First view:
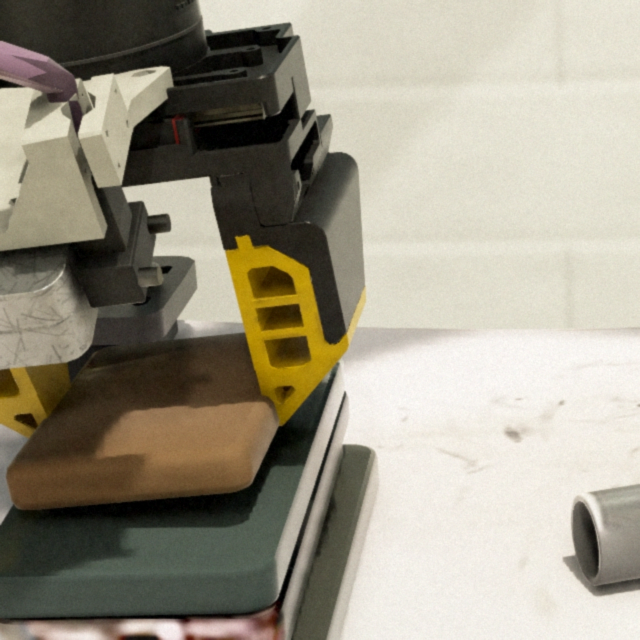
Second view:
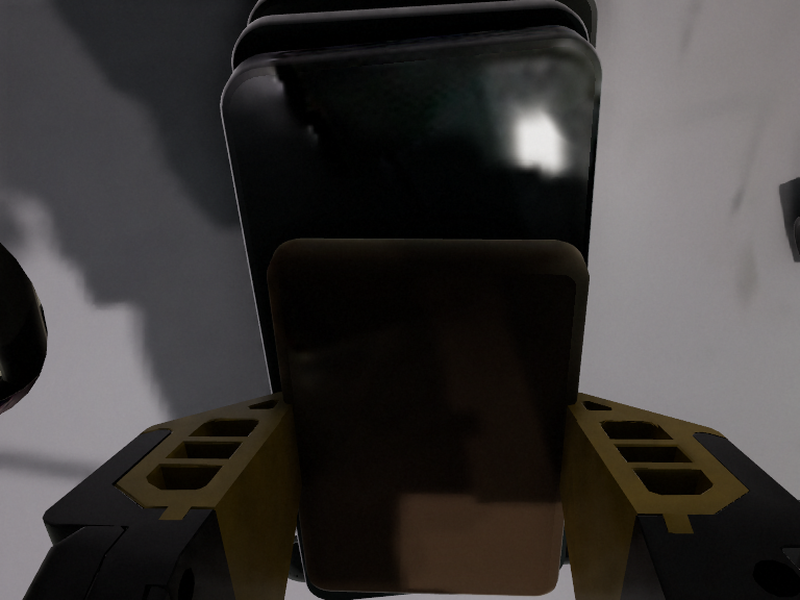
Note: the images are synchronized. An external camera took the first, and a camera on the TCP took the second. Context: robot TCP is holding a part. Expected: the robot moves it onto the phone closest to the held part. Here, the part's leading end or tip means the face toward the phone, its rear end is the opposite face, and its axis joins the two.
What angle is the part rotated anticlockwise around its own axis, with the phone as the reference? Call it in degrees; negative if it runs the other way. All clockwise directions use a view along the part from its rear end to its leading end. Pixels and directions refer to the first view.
-1
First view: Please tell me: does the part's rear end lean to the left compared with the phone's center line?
yes
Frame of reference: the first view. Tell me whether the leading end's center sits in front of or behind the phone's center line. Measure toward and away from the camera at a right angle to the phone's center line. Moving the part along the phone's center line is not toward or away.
in front
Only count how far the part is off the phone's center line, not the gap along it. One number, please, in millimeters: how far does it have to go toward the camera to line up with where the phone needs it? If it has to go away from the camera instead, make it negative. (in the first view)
-6 mm
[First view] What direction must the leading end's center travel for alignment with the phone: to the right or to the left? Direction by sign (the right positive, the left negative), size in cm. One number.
0.1
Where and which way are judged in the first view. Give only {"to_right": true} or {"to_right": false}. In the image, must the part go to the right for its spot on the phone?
{"to_right": true}
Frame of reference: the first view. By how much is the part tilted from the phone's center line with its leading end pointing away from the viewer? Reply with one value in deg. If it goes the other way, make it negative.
-2
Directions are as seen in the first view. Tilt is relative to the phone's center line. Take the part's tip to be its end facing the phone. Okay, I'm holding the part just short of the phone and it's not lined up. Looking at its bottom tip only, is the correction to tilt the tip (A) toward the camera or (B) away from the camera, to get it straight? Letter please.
B
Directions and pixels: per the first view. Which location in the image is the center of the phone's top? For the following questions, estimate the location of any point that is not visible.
(176, 448)
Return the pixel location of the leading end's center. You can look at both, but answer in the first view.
(170, 434)
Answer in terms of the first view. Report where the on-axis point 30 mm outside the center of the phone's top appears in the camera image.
(166, 343)
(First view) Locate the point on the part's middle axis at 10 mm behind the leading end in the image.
(163, 399)
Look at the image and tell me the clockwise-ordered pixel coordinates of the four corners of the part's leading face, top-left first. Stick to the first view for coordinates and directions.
(103, 384), (311, 362), (249, 494), (9, 516)
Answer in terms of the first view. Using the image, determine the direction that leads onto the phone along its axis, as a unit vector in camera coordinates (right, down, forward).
[0.07, 0.94, 0.32]
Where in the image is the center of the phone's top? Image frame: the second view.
(426, 380)
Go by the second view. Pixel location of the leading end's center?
(429, 419)
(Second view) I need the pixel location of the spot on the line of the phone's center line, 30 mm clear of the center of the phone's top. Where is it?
(437, 470)
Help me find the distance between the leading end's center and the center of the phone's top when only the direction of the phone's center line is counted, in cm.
0.7
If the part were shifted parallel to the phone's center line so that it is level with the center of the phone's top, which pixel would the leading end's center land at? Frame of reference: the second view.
(427, 401)
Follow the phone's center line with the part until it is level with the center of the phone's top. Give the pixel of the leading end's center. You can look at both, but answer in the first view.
(172, 457)
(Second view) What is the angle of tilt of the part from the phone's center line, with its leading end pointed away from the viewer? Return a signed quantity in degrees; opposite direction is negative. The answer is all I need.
1
